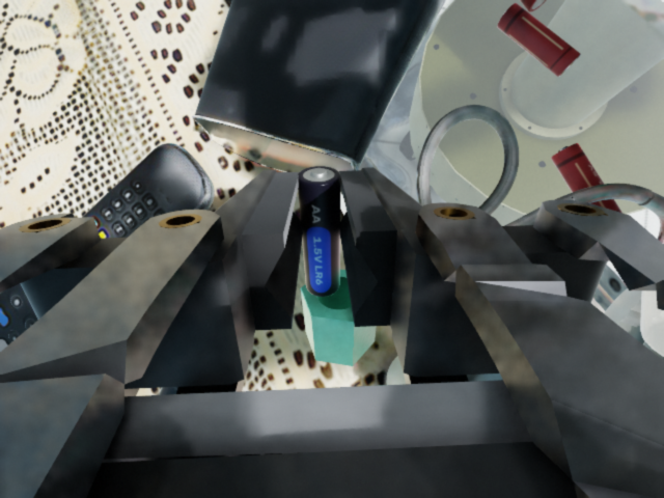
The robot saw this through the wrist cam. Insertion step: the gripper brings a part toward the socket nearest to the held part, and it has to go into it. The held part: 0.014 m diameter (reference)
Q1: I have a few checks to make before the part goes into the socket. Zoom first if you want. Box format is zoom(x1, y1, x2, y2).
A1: zoom(210, 140, 410, 340)
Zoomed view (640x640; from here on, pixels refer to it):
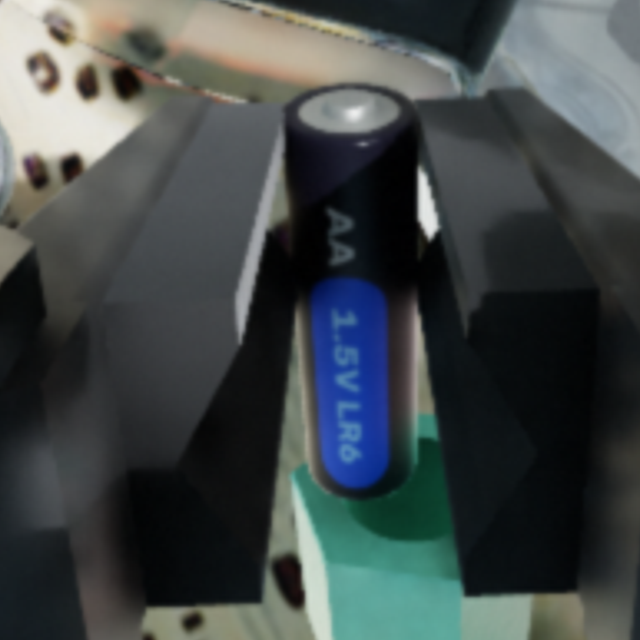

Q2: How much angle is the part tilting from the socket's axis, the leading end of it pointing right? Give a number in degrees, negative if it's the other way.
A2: -1

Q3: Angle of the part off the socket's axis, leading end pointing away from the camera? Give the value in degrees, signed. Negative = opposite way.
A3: -1

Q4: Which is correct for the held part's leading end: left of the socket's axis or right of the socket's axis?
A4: left

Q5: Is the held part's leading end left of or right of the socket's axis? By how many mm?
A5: 6 mm left

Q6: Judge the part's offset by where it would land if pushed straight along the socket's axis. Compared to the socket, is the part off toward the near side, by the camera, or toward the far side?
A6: Toward the far side, 2 mm.

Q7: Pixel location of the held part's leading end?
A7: [362, 464]

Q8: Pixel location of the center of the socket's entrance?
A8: [413, 486]

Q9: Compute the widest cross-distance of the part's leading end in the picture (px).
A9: 109

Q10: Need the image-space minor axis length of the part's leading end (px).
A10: 76

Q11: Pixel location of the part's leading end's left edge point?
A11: [308, 465]

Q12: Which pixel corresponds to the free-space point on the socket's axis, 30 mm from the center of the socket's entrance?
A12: [410, 298]

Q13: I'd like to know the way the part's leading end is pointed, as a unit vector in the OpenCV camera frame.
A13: [0.01, 0.79, 0.61]

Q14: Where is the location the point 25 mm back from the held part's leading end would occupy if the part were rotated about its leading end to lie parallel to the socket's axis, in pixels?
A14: [353, 308]

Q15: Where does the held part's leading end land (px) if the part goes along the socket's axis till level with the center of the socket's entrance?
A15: [363, 478]
